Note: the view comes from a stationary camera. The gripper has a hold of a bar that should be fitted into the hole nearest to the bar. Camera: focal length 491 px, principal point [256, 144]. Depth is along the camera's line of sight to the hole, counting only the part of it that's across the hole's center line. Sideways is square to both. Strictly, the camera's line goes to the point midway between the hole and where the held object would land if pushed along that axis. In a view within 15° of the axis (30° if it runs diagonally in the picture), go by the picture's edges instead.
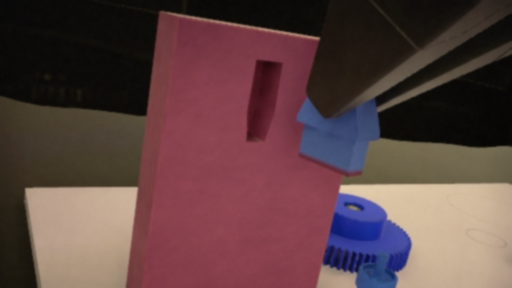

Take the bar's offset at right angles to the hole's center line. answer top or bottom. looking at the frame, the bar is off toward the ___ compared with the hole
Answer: top
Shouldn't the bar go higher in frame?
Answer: No
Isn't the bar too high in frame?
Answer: Yes
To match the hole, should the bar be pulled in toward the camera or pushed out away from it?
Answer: Pulled in
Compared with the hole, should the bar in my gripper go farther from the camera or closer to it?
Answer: It should go closer to the camera.
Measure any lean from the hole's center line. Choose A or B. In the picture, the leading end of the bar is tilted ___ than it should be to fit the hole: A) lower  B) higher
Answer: A
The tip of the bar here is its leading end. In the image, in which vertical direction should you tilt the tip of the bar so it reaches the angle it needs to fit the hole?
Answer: Up
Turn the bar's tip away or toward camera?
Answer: away
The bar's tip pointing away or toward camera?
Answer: toward
